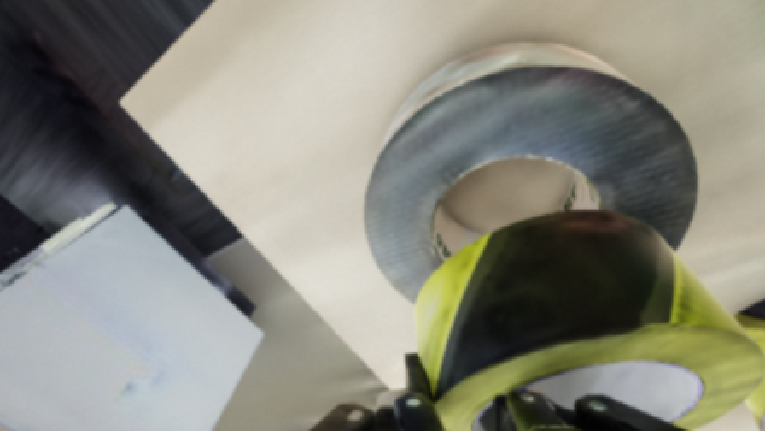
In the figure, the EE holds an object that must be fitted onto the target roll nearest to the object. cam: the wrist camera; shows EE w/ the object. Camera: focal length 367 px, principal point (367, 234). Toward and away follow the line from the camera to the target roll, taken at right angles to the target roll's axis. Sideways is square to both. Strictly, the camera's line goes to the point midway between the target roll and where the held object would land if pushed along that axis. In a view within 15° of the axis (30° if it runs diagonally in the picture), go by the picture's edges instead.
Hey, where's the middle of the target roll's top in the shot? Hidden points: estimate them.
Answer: (509, 231)
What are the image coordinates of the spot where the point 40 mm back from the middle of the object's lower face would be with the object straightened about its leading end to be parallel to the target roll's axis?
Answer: (553, 381)
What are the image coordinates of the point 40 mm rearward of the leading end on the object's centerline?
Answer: (571, 388)
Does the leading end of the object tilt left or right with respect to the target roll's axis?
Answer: Left
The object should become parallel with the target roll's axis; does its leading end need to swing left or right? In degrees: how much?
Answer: Right, 8.7°
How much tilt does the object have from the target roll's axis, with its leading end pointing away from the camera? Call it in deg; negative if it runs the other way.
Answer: -10.0
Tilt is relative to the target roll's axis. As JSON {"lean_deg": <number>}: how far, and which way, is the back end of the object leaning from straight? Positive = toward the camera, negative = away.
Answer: {"lean_deg": -10.0}
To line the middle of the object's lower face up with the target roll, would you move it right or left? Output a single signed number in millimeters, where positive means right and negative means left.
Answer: -4.1
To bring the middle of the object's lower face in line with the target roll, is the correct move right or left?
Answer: Left
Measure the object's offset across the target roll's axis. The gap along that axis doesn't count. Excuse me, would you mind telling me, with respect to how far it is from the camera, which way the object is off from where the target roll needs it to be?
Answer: Too far from the camera
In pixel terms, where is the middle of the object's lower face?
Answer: (535, 303)
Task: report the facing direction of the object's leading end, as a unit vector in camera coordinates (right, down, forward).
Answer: [-0.02, -0.68, 0.74]
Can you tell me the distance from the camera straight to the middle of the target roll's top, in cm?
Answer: 18.1 cm
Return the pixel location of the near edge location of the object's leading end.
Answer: (522, 217)
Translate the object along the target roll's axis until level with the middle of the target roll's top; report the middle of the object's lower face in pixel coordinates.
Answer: (529, 281)
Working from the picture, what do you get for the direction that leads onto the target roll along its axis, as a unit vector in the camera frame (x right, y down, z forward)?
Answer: [0.19, -0.59, 0.79]
